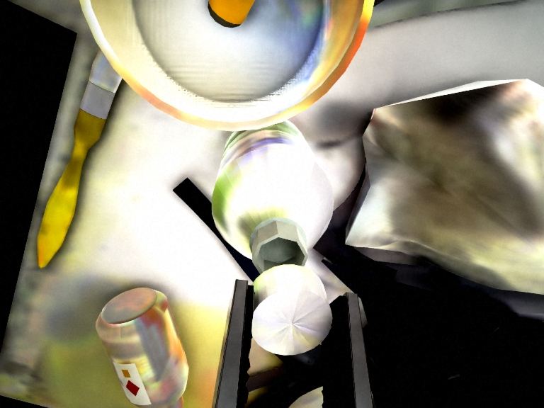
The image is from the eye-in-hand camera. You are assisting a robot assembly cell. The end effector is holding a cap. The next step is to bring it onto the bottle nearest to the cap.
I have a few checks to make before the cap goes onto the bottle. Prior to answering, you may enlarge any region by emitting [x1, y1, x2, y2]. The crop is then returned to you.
[200, 190, 340, 330]
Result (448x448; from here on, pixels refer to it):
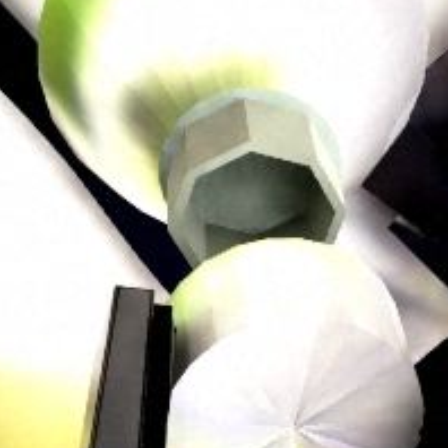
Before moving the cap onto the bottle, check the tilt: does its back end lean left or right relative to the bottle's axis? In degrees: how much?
right, 2.6 degrees
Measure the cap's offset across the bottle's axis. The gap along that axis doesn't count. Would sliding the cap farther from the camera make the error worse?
Yes
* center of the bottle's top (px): (256, 220)
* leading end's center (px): (274, 332)
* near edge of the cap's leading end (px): (262, 232)
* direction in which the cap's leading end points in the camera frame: [-0.09, -0.39, 0.92]
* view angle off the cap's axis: 37.5 degrees
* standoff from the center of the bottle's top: 17.8 mm
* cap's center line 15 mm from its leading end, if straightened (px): (285, 419)
